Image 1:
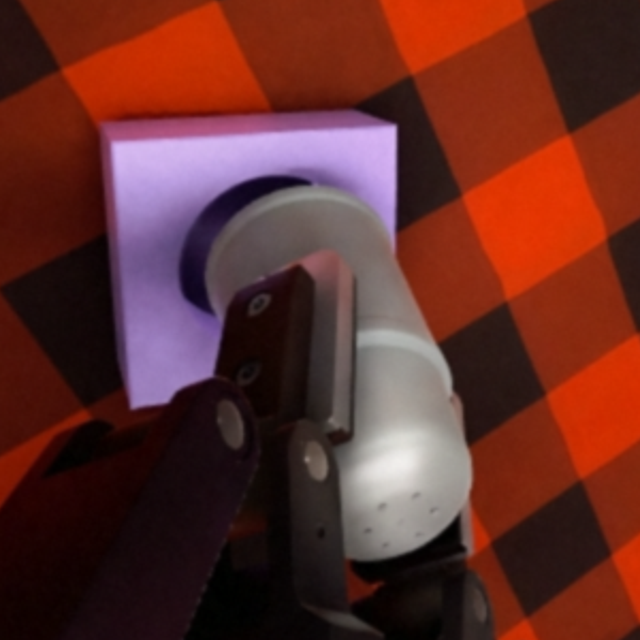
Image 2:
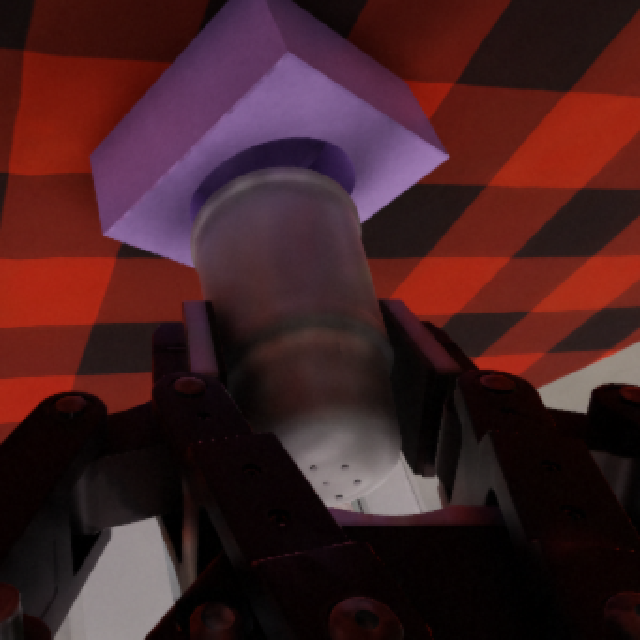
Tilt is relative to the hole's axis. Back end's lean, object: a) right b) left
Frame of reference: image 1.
b
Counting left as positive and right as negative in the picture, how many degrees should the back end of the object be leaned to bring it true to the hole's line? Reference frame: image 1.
-5°
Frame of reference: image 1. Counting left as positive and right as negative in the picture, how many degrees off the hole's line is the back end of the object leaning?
5°
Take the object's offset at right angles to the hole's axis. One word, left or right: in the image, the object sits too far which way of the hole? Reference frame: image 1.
right
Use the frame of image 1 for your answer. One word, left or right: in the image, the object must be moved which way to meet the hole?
left
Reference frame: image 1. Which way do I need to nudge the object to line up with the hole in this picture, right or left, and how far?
Left, 4.3 mm
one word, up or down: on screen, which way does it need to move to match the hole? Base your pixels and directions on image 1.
down
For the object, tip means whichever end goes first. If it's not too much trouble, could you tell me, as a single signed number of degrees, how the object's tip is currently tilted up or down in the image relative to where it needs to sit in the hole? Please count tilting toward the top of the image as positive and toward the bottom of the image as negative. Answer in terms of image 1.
+16°
